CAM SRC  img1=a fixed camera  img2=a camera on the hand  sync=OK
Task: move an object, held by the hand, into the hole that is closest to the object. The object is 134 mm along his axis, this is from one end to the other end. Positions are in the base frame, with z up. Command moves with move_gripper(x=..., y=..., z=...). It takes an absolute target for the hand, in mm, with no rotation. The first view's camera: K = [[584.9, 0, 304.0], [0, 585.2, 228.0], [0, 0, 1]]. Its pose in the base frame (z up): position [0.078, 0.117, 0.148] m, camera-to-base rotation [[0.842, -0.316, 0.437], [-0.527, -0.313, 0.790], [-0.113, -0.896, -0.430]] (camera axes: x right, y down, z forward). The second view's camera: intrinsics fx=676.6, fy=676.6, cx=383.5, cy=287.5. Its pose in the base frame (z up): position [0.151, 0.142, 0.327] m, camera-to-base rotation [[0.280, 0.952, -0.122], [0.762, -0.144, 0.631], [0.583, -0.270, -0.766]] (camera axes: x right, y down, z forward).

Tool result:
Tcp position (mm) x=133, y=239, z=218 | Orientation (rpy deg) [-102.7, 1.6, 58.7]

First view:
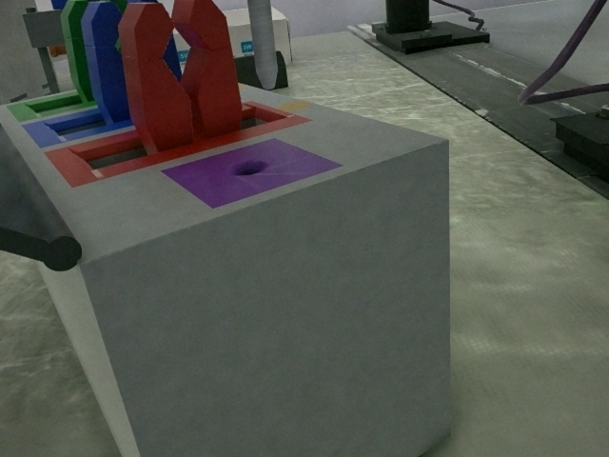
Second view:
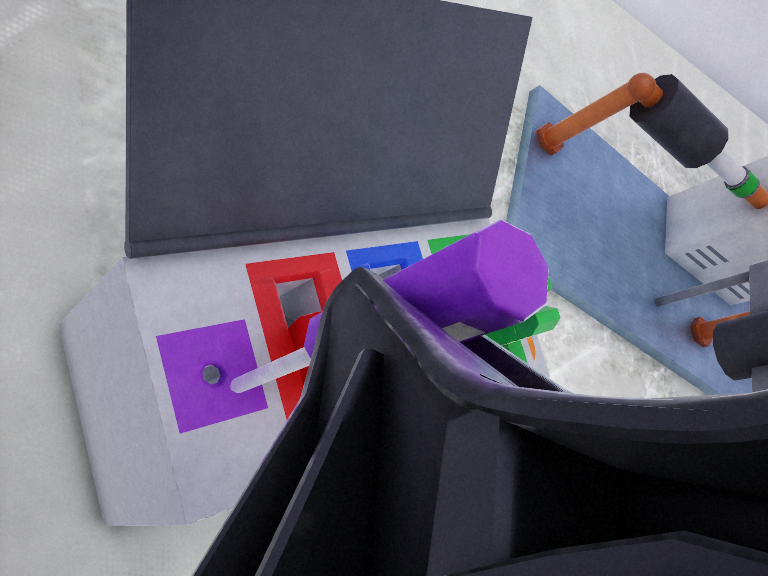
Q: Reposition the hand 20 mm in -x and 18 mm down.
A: move_gripper(x=113, y=239, z=200)
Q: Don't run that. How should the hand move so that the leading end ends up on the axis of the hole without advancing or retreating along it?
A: move_gripper(x=126, y=242, z=218)
